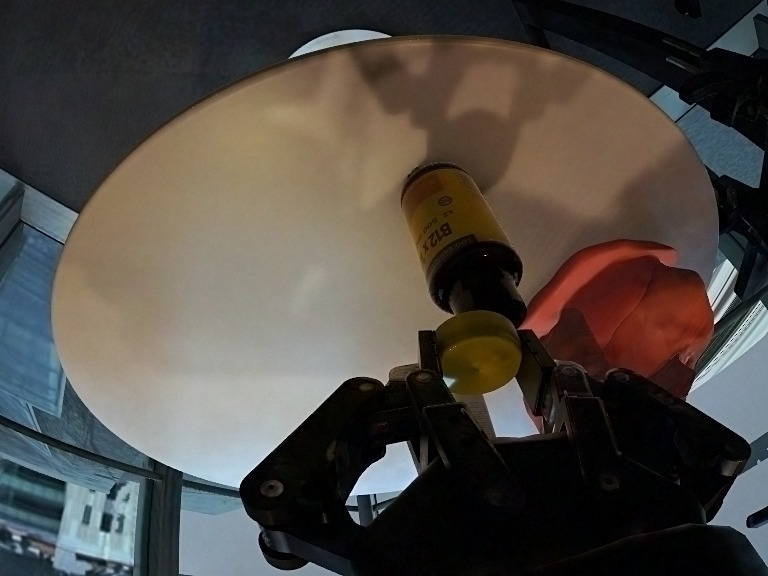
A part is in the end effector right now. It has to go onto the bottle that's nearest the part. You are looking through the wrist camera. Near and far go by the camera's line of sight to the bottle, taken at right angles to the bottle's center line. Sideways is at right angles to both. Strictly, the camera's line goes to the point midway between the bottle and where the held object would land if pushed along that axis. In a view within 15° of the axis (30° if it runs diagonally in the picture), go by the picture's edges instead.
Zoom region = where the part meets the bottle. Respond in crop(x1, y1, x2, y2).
crop(380, 220, 580, 420)
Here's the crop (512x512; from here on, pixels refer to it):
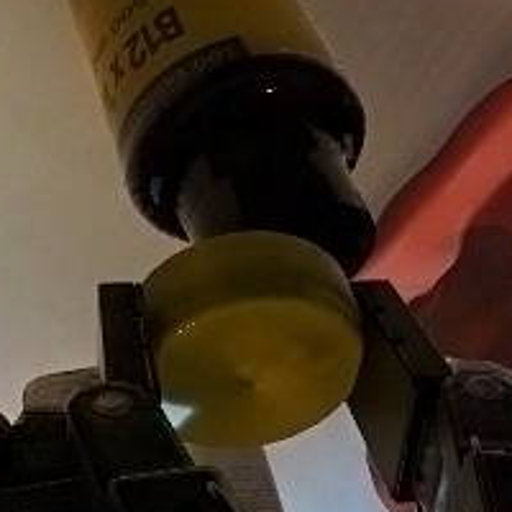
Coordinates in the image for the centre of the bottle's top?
(294, 263)
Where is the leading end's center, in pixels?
(239, 318)
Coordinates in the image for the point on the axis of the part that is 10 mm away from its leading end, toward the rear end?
(248, 360)
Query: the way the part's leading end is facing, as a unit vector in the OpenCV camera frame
[0.02, -0.60, 0.80]
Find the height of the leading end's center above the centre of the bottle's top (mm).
8
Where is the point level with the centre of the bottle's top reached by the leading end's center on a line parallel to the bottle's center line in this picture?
(226, 282)
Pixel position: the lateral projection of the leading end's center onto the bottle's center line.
(308, 298)
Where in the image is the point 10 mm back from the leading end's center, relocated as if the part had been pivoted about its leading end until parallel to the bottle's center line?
(255, 366)
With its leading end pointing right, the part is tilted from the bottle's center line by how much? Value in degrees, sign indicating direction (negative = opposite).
4
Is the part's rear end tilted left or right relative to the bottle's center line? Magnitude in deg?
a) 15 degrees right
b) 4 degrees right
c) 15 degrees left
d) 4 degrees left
d
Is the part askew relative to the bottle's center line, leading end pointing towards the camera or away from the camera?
away
